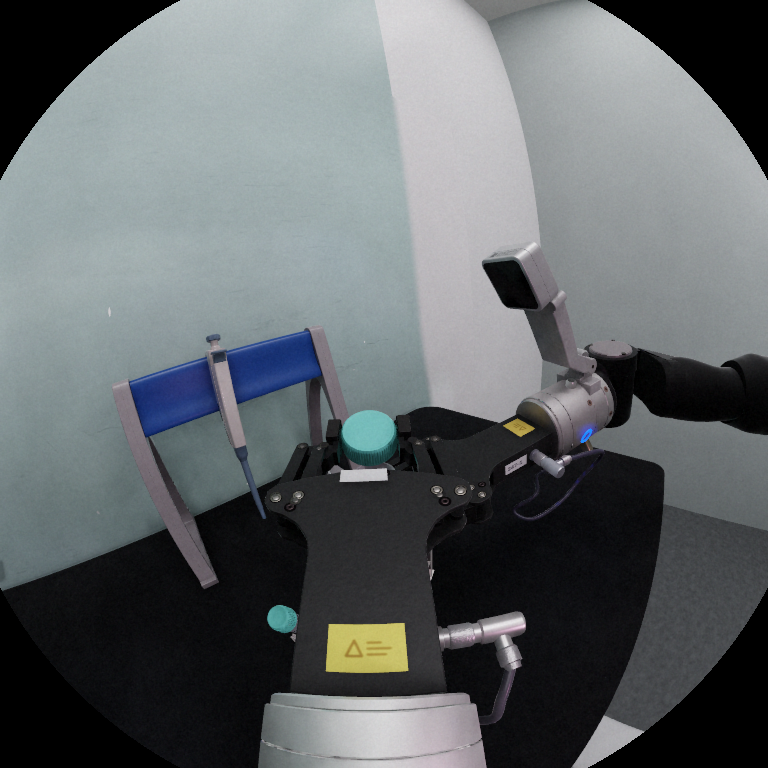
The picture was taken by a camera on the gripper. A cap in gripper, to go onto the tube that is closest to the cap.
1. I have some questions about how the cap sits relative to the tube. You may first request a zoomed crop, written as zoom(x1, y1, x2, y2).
zoom(320, 390, 440, 510)
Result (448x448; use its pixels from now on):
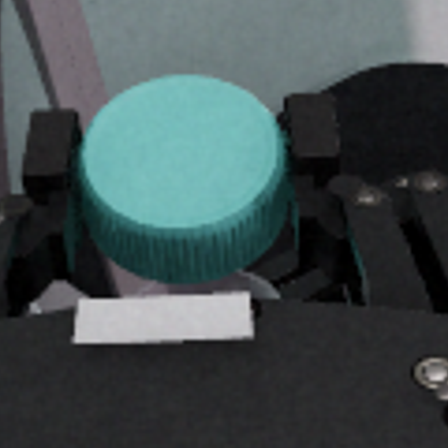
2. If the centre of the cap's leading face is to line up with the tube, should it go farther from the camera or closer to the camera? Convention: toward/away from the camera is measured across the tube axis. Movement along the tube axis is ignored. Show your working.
Leading end at [186, 198], tube at [200, 312]
Gap along the axis ≈ 19.9 mm
Pushed straight on, it lands at [200, 294]
Its miss has a component of 17.6 px farther from the camera
Scale that way ≈ 3.29 px/mm
Offset = 17.6 / 3.29 = 5.3 mm
Answer: Closer
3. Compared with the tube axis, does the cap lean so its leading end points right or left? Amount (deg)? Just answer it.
Left, 1°
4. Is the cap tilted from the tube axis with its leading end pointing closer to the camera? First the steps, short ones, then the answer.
If it were straight, the cap would be seen about 60° from end-on
It's seen about 36° from end-on
Its back end leans 60 - 36 = 24° closer to the camera, so its leading end points farther from the camera
Answer: No
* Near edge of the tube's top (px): [207, 362]
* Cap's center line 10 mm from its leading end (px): [181, 162]
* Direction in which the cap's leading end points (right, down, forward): [0.03, 0.73, 0.68]
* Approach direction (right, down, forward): [0.10, 0.94, 0.32]
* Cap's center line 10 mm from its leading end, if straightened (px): [178, 146]
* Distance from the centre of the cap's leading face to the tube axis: 5.4 mm
